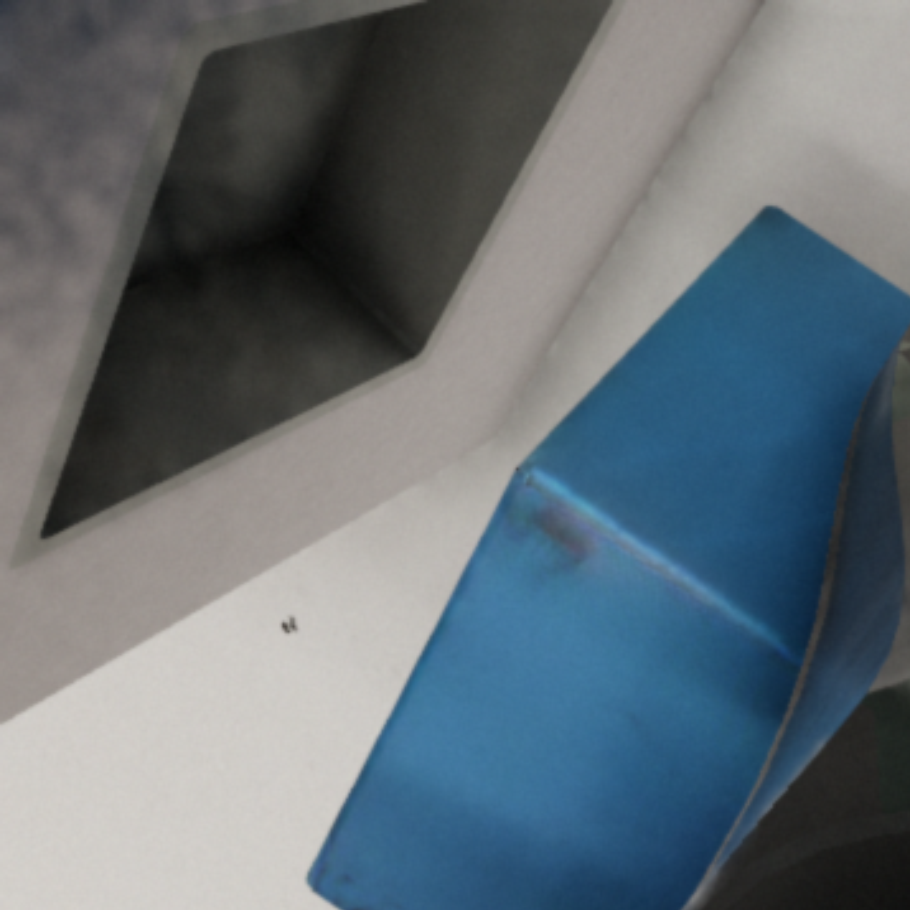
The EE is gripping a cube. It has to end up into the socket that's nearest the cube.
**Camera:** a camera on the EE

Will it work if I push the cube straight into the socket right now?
No. Swing the cube's back end 11° down in the image and 5° closer to the camera, pivoting on its leading end. Move the cube 6 mm up in the image. Then guide it straight in.
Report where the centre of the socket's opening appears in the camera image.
(341, 244)
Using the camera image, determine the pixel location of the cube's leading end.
(537, 536)
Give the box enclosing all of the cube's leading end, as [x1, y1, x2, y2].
[297, 196, 770, 887]
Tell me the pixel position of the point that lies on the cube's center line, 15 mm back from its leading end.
(685, 636)
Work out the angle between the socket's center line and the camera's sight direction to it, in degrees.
67
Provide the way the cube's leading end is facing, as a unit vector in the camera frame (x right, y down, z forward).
[-0.83, -0.56, 0.00]
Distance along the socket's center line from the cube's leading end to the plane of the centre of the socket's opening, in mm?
30 mm
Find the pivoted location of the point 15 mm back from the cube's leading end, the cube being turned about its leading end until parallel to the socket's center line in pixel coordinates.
(664, 662)
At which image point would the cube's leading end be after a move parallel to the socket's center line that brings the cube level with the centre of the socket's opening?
(294, 294)
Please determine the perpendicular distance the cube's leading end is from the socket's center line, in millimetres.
6
